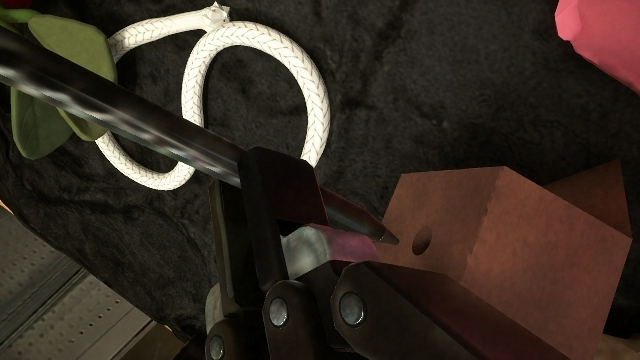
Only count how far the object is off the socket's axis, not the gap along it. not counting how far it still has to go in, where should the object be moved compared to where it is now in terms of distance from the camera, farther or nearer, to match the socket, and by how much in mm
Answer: farther, 12.9 mm

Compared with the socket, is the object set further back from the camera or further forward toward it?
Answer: Further forward

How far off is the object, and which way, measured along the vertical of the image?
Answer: 4.3 mm toward the bottom

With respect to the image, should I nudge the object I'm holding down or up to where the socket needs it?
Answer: up

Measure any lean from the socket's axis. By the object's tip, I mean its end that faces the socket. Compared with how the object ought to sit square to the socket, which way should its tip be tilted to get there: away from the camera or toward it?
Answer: Toward it

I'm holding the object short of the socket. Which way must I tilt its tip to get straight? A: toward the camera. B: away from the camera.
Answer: A

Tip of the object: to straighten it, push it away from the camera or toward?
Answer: Toward
